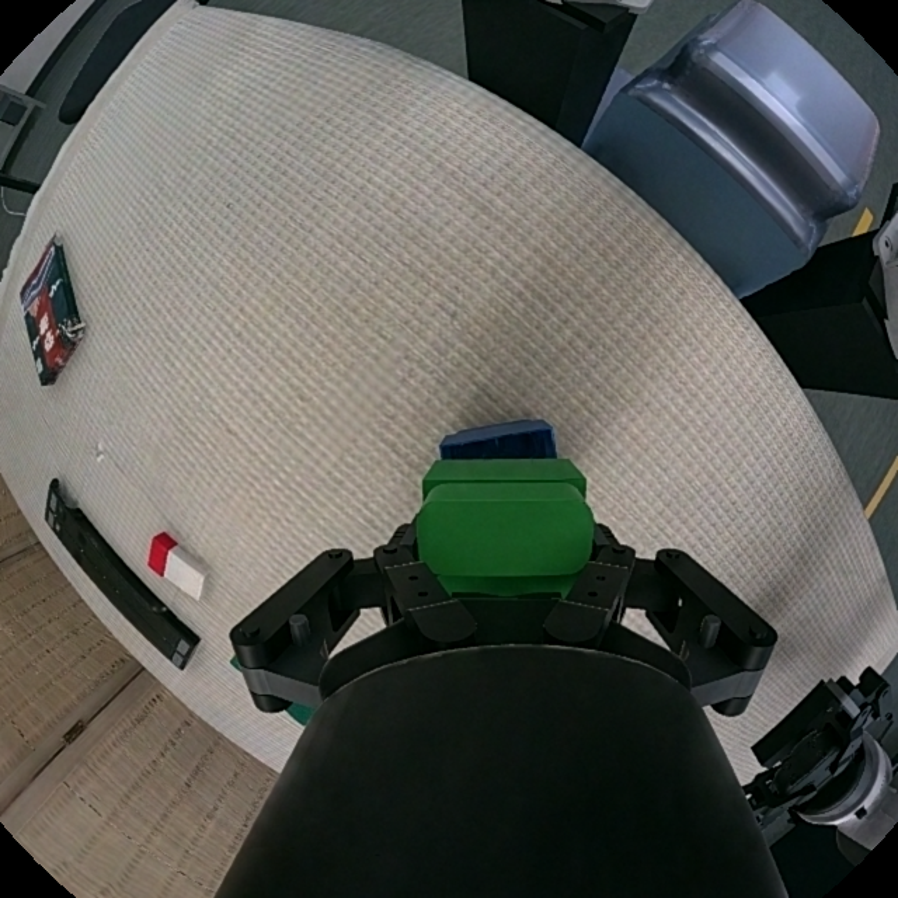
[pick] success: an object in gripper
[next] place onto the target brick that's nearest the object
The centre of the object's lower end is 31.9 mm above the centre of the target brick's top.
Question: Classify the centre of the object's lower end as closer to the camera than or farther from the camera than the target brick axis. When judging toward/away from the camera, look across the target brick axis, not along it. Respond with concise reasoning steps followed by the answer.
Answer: Leading end at (502, 522), target brick at (504, 490)
Gap along the axis ≈ 31.9 mm
Pushed straight on, it lands at (499, 501)
Its miss has a component of 10.2 px farther from the camera
Scale that way ≈ 1.71 px/mm
Offset = 10.2 / 1.71 = 6.0 mm
Final answer: farther

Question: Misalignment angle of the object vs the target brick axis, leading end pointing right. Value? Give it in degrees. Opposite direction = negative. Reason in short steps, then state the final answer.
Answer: Leading end at (502, 522)
50 mm back along its center line: (504, 571)
If it were straight, that would be at (507, 571)
The difference has a component of 3.1 px left
At about 2.73 px/mm, that's 3.1 / 2.73 = 1.1 mm
Its rear end leans asin(1.1 / 50) = 1° that way, so its leading end points right
Final answer: +1

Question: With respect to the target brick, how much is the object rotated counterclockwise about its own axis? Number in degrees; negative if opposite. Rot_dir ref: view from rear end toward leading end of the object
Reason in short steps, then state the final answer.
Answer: Across its leading end, its midline runs from (437, 522) to (566, 521)
Matched to the target brick, that would run from (438, 531) to (566, 512)
So it's rolled about 9° clockwise
Final answer: -9

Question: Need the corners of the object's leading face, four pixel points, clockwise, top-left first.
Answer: (435, 459), (569, 458), (562, 578), (440, 578)

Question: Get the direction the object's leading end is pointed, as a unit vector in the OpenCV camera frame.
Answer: [0.11, -0.19, 0.98]

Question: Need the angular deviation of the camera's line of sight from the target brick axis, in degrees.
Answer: 17

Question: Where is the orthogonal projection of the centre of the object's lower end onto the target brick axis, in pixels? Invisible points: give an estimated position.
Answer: (507, 510)
